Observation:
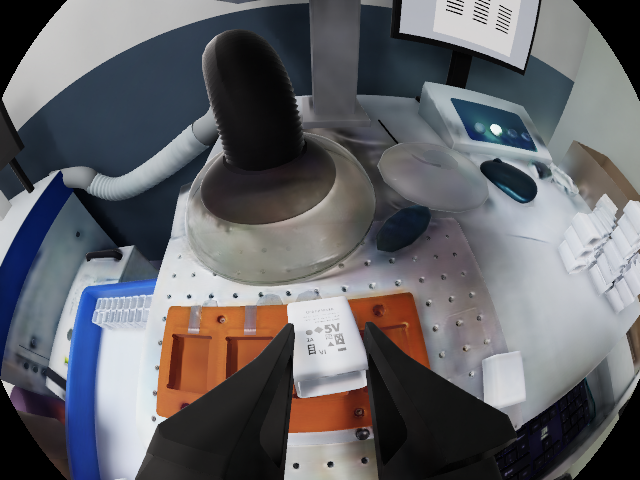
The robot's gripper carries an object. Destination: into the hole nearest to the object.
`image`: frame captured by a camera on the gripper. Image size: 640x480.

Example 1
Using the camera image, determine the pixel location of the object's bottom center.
x=324, y=355
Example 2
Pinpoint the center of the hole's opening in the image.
x=317, y=365
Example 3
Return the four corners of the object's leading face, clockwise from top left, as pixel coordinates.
x=291, y=327, x=344, y=319, x=365, y=386, x=299, y=398
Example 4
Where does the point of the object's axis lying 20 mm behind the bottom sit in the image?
x=324, y=335
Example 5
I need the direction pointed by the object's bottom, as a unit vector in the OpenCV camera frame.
[0.02, 0.84, 0.55]
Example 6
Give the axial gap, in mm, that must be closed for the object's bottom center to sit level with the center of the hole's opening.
Hard to tell from nearly end-on: roughly 26 to 44 mm. A side view would help.
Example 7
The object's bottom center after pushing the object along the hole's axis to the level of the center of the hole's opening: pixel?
x=324, y=365
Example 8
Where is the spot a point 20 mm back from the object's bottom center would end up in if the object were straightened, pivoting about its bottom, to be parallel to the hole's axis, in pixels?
x=325, y=348
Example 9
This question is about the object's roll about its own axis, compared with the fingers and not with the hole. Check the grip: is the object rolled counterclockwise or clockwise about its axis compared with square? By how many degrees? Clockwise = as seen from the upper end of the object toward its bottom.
Counterclockwise, 10°
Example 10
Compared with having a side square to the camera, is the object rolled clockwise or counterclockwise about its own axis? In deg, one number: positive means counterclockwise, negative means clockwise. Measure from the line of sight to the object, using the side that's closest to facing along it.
10
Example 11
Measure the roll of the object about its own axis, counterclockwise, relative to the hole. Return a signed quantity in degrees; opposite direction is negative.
6
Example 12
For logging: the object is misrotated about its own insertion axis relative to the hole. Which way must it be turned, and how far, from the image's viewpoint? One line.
clockwise 6 degrees
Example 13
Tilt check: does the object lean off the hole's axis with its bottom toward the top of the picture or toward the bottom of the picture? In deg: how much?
Down, 19°
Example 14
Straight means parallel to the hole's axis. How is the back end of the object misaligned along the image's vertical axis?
Tilted up
